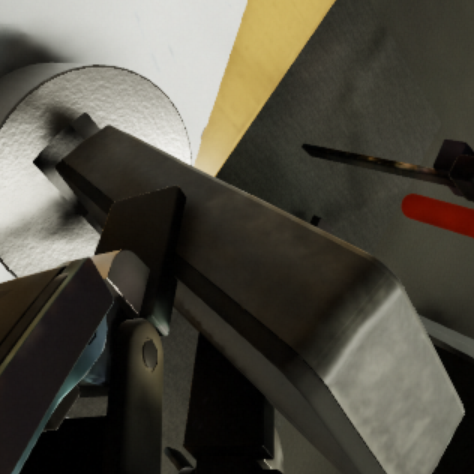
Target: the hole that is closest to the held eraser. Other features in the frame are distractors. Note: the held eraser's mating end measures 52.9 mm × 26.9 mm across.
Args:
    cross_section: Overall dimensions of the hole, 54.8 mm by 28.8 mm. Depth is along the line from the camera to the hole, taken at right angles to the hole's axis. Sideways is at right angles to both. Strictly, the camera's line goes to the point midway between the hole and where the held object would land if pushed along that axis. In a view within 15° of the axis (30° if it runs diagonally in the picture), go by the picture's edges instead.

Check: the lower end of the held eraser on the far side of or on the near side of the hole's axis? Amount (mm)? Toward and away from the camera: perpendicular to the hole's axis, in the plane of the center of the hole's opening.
Far side, 5 mm
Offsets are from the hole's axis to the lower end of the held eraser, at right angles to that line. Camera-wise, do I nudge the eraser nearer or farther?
nearer
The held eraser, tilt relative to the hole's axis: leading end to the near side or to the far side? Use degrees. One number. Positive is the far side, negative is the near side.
1.1
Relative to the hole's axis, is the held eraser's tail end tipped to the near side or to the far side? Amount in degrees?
Near side, 1.1°
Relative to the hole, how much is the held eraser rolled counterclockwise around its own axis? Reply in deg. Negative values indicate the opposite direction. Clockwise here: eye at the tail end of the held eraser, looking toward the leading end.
-4.1
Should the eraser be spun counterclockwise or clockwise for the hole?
Counterclockwise
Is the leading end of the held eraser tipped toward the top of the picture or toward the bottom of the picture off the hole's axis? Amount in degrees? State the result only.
Up, 5.3°
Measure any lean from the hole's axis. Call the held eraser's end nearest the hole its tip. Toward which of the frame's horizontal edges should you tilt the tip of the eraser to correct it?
Toward the bottom edge
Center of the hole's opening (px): (99, 181)
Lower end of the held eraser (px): (110, 187)
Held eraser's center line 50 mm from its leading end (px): (173, 235)
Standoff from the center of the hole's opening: 2 mm
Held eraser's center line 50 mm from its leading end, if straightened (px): (182, 222)
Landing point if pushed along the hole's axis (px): (108, 186)
